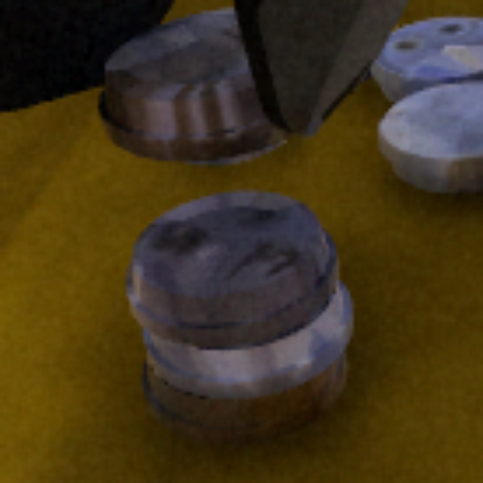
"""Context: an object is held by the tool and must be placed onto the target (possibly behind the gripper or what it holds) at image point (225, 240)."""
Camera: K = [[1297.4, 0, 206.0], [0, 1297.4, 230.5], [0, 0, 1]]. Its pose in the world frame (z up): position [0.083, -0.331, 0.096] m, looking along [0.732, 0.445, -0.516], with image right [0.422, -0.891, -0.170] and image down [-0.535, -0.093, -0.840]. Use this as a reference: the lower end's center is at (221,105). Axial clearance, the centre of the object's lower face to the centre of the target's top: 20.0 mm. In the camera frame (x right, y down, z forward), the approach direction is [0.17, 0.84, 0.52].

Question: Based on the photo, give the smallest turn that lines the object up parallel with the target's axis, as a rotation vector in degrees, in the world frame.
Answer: [1, 0, 0]
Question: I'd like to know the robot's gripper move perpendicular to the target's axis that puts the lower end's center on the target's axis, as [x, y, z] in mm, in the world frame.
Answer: [3.1, 4.6, 0.0]
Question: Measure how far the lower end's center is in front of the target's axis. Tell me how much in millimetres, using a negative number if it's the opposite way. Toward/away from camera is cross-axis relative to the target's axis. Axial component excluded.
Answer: +5.0
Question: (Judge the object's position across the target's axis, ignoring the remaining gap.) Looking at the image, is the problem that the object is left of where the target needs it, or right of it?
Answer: It's right of it.
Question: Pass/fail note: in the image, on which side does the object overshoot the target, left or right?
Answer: Right
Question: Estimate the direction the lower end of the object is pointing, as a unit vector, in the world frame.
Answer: [0.00, -0.01, -1.00]
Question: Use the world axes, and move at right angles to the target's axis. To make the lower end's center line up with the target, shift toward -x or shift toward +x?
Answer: +x
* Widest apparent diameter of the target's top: 194 px
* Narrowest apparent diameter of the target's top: 101 px
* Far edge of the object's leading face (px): (211,59)
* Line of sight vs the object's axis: 64.7°
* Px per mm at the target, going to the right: 8.3
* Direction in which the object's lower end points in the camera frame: [0.18, 0.84, 0.51]
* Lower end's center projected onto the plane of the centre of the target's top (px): (249,258)
